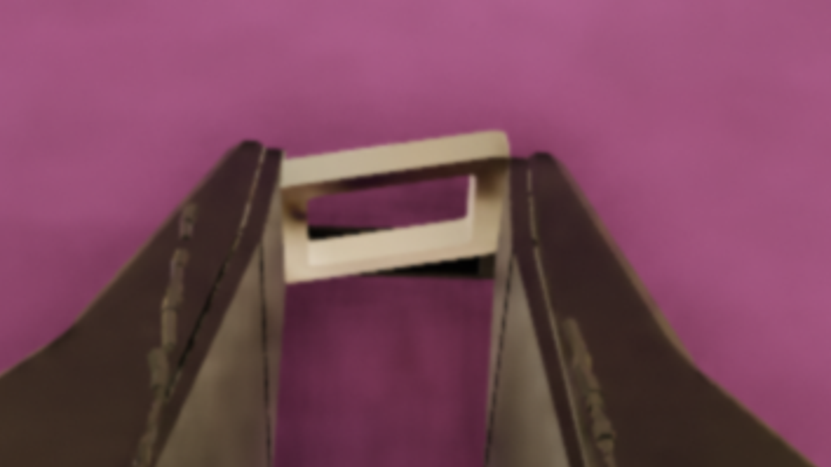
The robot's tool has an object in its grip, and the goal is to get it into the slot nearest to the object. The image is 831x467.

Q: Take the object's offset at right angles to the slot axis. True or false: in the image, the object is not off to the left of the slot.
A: True
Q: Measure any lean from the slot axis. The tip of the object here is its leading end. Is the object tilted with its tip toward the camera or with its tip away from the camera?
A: It's tilted 12° with its tip away from the camera.
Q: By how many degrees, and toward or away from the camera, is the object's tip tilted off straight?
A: 12 degrees, away from the camera.
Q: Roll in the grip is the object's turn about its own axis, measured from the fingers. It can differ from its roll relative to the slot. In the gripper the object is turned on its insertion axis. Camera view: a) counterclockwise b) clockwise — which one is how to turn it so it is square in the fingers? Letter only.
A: b
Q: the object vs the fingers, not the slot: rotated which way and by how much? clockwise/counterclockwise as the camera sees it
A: counterclockwise, 13°
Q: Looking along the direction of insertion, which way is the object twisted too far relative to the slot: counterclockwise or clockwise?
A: counterclockwise
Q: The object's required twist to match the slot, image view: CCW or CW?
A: CW
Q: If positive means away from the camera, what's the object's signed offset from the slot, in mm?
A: -6 mm
